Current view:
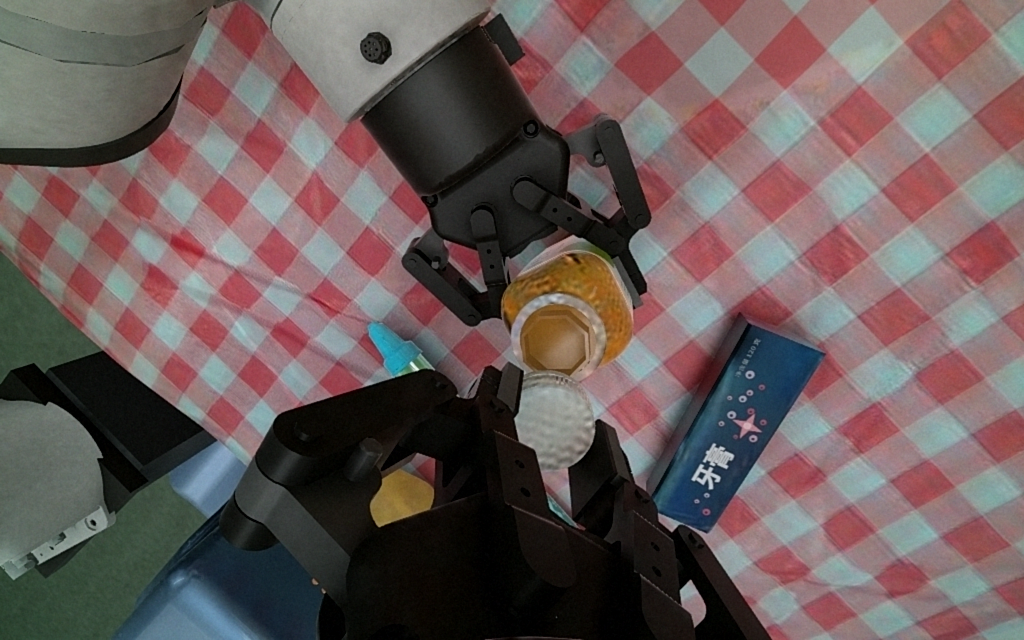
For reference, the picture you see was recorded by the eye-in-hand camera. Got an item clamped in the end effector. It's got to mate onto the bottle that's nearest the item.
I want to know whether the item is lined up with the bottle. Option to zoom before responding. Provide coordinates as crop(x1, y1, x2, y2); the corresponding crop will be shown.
crop(480, 260, 690, 470)
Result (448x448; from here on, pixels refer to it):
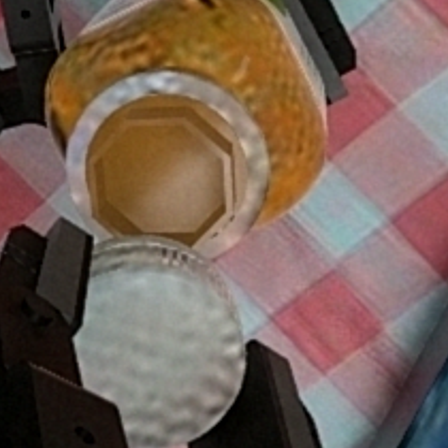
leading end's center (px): [139, 326]
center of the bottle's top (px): [159, 188]
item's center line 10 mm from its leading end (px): [140, 353]
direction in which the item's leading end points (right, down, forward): [0.05, -0.27, 0.96]
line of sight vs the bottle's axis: 20°
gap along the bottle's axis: 24 mm
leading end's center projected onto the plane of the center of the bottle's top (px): [155, 275]
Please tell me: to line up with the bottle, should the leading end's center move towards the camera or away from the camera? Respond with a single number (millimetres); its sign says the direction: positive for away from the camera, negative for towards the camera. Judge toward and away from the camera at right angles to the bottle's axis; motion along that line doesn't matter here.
-18
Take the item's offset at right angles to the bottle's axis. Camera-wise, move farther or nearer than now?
Nearer
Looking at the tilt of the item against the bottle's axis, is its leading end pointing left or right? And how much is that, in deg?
left, 8°
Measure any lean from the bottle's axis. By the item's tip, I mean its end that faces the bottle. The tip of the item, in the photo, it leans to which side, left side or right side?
left
